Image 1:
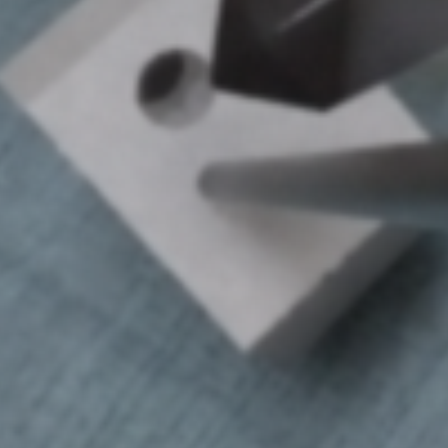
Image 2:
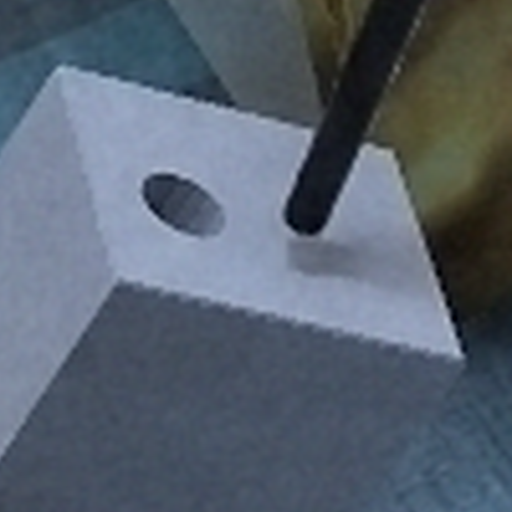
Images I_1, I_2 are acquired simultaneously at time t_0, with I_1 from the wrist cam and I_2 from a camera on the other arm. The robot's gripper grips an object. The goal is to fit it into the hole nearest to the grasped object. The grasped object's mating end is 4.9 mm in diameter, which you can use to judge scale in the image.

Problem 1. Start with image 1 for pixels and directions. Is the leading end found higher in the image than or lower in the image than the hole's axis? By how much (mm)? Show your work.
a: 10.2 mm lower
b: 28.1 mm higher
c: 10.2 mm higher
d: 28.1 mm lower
Leading end at (215, 181), hole at (176, 89)
Gap along the axis ≈ 3.8 mm
Pushed straight in, it lands at (209, 176)
Its miss has a component of 89.5 px toward the bottom of the picture
Scale that way ≈ 8.74 px/mm
Offset = 89.5 / 8.74 = 10.2 mm
Answer: a
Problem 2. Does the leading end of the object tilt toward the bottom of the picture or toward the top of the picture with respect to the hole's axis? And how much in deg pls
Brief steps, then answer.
Leading end at (215, 181)
50 mm back along its center line: (304, 182)
If it were straight, that would be at (313, 267)
The difference has a component of 84.4 px toward the top of the picture
At about 10.47 px/mm, that's 84.4 / 10.47 = 8.1 mm
Its rear end leans asin(8.1 / 50) = 9° that way, so its leading end points toward the bottom of the picture
Answer: 9° down
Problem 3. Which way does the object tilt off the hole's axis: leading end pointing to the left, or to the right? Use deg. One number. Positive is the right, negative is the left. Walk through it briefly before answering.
Leading end at (215, 181)
50 mm back along its center line: (304, 182)
If it were straight, that would be at (313, 267)
The difference has a component of 8.4 px to the left
At about 10.29 px/mm, that's 8.4 / 10.29 = 0.8 mm
Its rear end leans asin(0.8 / 50) = 1° that way, so its leading end points to the right
Answer: 1
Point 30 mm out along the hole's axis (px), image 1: (227, 126)
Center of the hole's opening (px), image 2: (183, 205)
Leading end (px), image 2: (301, 225)
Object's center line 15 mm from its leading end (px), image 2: (354, 102)
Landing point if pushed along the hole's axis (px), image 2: (282, 252)
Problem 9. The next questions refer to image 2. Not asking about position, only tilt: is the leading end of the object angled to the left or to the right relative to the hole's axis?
Right
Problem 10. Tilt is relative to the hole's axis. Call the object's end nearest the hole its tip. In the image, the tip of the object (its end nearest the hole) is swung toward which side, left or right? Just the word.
right
